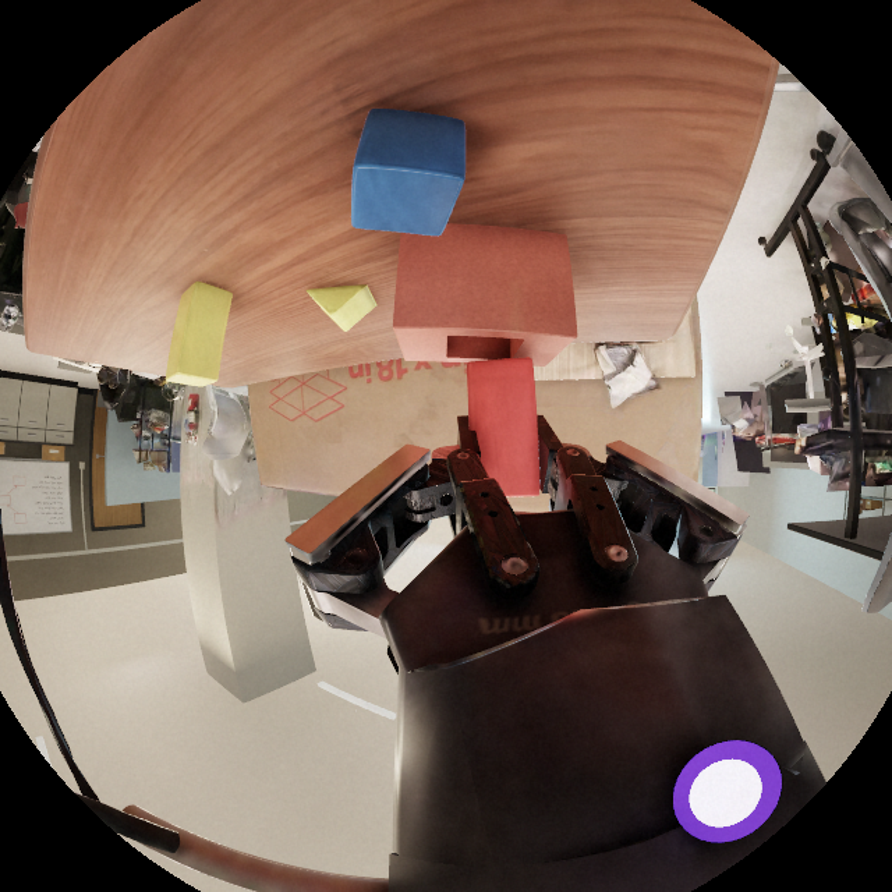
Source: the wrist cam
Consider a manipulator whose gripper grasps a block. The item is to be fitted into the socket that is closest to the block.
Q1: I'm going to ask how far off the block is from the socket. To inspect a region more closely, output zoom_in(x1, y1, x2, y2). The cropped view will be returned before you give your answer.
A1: zoom_in(380, 320, 610, 550)
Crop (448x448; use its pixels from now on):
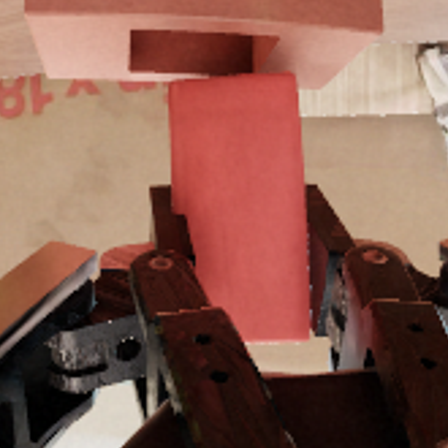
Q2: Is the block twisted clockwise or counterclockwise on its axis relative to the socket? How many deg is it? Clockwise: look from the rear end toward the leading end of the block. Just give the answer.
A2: Counterclockwise, 13°
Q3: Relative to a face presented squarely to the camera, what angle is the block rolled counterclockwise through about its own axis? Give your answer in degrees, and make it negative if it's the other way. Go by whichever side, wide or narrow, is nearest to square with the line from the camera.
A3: 3
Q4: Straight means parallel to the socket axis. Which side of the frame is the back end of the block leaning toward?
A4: Right
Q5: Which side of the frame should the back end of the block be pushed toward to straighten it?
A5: Left
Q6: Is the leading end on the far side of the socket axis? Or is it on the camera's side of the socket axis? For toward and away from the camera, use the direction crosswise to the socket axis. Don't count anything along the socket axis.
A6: Far side
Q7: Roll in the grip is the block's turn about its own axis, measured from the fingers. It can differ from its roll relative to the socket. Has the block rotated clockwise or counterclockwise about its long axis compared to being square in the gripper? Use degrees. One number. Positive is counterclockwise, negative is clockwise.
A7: 13
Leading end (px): (235, 89)
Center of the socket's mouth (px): (198, 55)
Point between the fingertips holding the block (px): (230, 219)
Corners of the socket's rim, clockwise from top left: (129, 28), (281, 36), (253, 77), (127, 72)
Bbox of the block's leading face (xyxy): [166, 69, 296, 107]
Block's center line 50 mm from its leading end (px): (245, 296)
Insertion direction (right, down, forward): [0.03, -1.00, 0.04]
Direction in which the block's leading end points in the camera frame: [-0.03, -1.00, 0.05]
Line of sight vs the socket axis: 72°
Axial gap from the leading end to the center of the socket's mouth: 6 mm
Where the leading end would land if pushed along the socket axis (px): (235, 66)
